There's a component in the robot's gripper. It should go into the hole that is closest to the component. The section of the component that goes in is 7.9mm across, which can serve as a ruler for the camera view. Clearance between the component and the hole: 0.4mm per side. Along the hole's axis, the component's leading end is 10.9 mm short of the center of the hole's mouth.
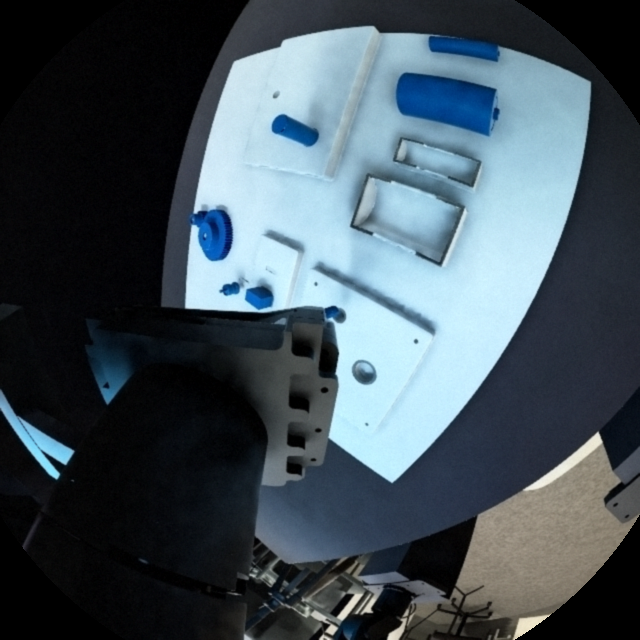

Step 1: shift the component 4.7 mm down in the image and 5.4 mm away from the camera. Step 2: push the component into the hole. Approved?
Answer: No. Tilt the component's tail end 7° towards the camera, pivoting on its leading end. Then make that move, and slide it straight in.
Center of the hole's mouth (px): (339, 315)
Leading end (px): (334, 310)
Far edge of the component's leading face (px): (330, 312)
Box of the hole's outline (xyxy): [334, 310, 344, 321]
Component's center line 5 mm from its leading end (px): (330, 312)
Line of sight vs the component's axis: 42°
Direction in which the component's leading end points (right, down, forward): [0.67, -0.25, 0.69]
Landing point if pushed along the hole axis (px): (342, 307)
